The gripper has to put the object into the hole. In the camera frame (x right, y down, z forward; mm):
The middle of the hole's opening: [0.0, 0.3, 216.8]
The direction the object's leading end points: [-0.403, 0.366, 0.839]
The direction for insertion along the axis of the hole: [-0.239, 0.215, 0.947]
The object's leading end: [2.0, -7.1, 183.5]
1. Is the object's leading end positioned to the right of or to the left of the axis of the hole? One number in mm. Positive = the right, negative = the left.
-6.2
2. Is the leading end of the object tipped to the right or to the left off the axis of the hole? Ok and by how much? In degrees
left, 10 degrees
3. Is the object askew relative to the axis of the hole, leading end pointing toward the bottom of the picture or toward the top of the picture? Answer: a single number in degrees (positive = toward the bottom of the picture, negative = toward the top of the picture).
10
